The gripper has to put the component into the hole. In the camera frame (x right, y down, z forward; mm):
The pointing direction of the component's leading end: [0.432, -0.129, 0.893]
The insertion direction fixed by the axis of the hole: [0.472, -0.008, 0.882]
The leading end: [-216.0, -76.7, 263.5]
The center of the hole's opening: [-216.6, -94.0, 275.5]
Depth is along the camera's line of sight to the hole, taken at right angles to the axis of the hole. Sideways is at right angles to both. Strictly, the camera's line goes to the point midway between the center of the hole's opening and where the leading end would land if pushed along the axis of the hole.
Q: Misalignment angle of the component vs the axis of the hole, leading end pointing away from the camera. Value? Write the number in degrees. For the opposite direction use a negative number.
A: 4
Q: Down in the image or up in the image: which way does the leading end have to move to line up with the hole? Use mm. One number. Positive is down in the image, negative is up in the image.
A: -15
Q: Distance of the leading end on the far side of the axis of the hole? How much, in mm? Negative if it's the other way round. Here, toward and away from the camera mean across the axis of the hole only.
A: -10
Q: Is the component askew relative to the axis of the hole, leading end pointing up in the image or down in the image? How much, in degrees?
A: up, 6°
